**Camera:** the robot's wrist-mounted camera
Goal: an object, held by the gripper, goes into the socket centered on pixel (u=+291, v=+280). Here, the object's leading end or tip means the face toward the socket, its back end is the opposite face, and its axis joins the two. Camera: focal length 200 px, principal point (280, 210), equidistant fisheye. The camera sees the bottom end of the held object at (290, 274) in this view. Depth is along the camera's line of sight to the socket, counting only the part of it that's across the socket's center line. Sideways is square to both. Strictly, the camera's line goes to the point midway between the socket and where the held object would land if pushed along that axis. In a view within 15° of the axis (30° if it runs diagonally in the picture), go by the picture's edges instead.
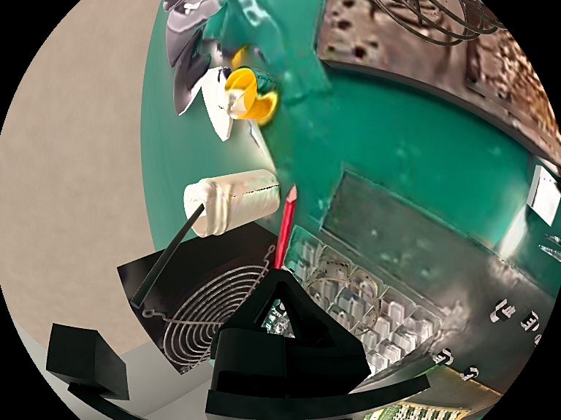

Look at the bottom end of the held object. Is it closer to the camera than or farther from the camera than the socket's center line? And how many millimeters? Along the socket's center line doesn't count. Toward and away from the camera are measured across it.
9.2 mm closer

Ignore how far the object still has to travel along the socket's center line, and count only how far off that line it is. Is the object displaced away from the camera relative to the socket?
No

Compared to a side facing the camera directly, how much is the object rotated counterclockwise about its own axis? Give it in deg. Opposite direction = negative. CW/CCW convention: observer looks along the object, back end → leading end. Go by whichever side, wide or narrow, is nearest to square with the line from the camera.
23

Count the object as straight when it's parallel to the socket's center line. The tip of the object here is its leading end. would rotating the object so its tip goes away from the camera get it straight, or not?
no

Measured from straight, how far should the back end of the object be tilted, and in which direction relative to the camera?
7°, away from the camera

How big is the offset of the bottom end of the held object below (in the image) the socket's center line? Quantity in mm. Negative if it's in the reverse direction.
-4.4

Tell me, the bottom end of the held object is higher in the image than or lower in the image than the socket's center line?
Higher

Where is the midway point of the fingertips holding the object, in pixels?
(279, 276)

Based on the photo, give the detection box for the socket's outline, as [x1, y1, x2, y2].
[278, 264, 306, 296]

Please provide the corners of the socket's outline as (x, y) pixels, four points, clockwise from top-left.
(283, 264), (306, 282), (299, 296), (278, 279)

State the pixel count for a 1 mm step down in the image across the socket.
1.2

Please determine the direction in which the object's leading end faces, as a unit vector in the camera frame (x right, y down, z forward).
[0.62, -0.13, 0.77]

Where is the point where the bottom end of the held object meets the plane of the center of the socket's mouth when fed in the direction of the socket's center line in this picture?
(293, 271)
